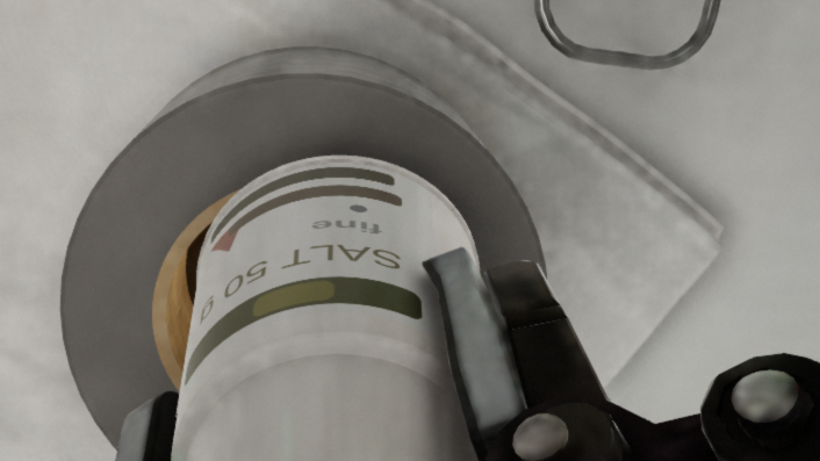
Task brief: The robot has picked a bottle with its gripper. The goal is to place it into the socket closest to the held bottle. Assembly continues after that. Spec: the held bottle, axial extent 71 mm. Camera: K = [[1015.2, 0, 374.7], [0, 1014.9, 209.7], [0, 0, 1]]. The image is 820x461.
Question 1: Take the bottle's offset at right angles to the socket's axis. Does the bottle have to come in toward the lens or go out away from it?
out
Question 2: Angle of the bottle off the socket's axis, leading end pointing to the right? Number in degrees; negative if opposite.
1
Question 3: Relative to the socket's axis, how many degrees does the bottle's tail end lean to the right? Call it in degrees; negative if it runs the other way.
-1
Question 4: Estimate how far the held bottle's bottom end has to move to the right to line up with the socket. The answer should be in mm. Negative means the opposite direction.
-5
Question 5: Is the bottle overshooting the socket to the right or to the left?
right
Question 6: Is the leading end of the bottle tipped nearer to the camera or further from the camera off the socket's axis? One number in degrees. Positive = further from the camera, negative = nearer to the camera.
-9
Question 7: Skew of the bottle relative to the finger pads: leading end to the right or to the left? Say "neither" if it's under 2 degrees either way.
neither
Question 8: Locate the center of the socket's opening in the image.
(307, 318)
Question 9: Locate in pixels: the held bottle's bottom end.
(339, 278)
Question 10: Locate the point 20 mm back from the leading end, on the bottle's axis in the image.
(340, 340)
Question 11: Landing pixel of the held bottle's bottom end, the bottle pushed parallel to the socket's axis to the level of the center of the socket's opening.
(337, 251)
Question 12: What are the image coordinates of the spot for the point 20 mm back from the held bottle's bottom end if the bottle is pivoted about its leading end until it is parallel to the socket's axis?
(341, 321)
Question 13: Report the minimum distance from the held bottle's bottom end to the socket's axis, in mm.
14
